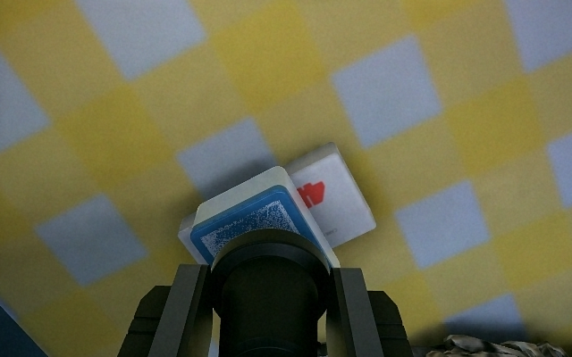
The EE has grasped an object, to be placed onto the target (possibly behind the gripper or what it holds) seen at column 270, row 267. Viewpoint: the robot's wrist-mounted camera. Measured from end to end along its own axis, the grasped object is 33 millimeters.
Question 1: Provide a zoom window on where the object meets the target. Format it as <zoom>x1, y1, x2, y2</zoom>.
<zoom>90, 57, 390, 357</zoom>
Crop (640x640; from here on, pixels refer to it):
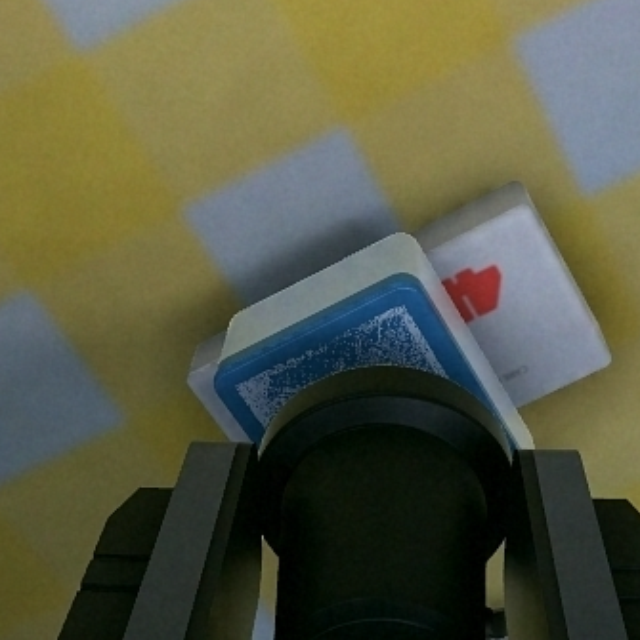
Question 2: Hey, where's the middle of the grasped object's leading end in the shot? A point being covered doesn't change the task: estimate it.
(384, 467)
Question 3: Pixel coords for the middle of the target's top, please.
(386, 448)
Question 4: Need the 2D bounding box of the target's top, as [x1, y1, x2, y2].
[201, 274, 556, 598]
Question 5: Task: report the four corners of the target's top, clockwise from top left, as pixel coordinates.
(201, 379), (412, 274), (556, 513), (363, 598)
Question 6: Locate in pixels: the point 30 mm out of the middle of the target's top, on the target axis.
(387, 605)
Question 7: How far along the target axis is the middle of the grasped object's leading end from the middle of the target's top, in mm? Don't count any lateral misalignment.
13.3 mm
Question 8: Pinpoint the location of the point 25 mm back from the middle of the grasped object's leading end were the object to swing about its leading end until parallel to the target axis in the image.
(385, 615)
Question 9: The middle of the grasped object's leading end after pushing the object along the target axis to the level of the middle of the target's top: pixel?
(384, 408)
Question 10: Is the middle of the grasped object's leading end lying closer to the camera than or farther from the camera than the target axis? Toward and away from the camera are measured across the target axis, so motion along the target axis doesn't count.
closer
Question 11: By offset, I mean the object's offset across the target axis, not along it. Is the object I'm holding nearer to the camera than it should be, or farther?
It's nearer than it should be.
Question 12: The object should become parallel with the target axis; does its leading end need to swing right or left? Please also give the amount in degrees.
left, 1 degree
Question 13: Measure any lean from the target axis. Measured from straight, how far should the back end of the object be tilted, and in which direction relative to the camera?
2°, toward the camera
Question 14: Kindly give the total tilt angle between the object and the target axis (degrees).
2 degrees
